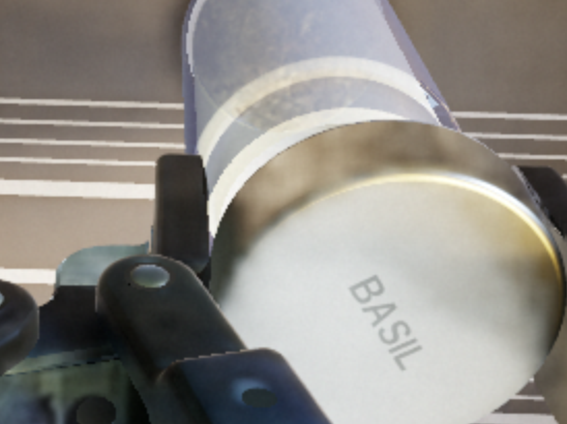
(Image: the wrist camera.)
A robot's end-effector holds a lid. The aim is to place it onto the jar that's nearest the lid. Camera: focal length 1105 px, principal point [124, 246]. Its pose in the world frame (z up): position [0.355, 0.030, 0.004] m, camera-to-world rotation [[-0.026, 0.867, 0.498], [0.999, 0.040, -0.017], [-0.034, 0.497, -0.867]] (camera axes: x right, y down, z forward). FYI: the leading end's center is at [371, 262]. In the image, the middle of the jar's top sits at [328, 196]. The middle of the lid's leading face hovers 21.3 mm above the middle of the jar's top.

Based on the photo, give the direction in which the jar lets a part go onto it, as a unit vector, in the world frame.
[0.00, 0.00, -1.00]
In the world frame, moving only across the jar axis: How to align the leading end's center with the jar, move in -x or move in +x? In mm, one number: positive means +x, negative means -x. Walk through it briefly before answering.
Move right ≈ -3.3 mm, along [-0.36, 0.93, 0.00]
Move away from the camera ≈ -0.4 mm, along [0.93, 0.36, 0.00]
x: -3.3 × -0.36 + -0.4 × 0.93 = 0.8 mm
Answer: 0.8
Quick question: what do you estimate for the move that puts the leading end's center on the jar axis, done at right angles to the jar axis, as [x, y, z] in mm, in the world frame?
[0.9, -3.2, 0.0]
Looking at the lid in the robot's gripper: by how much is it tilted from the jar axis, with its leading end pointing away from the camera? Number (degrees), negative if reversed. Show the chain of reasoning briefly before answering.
If it were straight, the lid would be seen about 32° from end-on
It's seen about 36° from end-on
Its tail end leans 36 - 32 = 4° away from the camera, so its leading end points toward the camera
Answer: -4
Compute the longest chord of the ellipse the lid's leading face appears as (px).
332 px
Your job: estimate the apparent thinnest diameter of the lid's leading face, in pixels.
264 px
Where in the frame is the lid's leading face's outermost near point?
[332, 125]
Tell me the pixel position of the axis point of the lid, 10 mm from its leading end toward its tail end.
[384, 305]
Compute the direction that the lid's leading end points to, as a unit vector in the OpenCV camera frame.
[0.02, -0.55, 0.83]
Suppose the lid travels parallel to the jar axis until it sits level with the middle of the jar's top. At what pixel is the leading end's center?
[349, 192]
